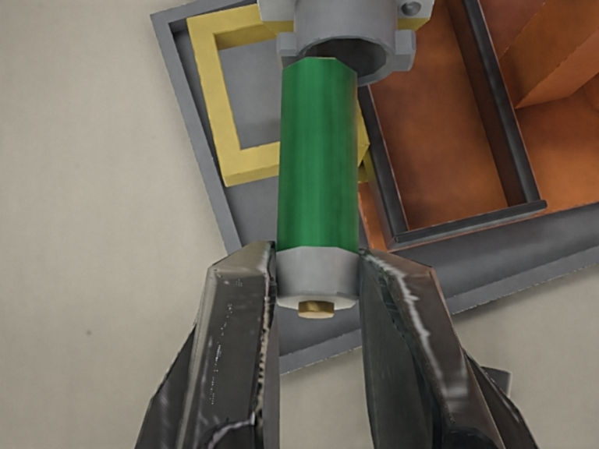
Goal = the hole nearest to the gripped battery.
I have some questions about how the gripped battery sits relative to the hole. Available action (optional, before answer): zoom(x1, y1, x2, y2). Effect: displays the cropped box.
zoom(110, 0, 480, 370)
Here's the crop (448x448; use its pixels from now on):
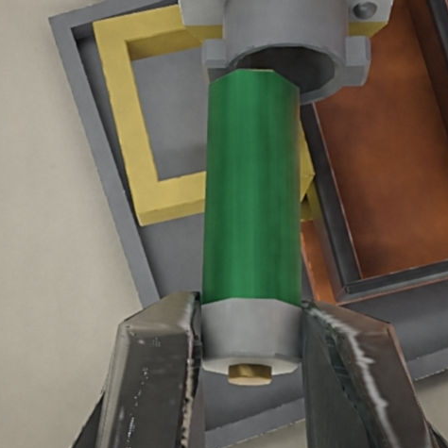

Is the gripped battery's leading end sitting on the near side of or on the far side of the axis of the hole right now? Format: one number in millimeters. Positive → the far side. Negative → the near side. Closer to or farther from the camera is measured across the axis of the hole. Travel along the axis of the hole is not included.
0.5

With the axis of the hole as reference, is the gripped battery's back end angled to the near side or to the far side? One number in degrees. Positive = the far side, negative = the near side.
-2.9

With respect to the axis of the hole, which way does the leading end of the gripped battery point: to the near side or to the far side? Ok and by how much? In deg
2.9° to the far side
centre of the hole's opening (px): (285, 77)
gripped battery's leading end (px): (252, 91)
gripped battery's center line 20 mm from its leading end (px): (251, 208)
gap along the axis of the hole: 2.2 mm
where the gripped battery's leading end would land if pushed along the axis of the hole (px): (252, 79)
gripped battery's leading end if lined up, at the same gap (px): (285, 89)
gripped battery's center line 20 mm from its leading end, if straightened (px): (251, 211)
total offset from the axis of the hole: 5.1 mm
